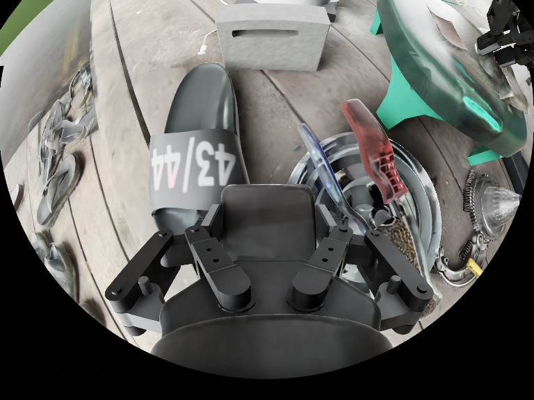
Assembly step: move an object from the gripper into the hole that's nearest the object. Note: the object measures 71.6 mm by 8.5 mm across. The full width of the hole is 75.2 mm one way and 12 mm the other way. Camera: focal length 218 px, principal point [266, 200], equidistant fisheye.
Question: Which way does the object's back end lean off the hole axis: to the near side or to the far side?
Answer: near side
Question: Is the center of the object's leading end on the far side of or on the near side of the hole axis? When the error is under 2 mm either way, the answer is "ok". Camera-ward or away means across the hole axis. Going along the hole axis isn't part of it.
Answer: far side
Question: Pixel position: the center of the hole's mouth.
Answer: [266, 33]
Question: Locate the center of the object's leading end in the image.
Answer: [267, 184]
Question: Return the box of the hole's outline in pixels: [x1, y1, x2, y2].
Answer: [232, 29, 300, 38]
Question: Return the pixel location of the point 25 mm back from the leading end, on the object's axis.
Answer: [267, 216]
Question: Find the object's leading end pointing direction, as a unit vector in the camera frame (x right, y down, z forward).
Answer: [-0.01, -0.96, 0.28]
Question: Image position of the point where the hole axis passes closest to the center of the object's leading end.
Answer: [267, 182]
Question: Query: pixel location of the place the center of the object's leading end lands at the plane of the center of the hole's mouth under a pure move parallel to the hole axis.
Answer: [266, 37]
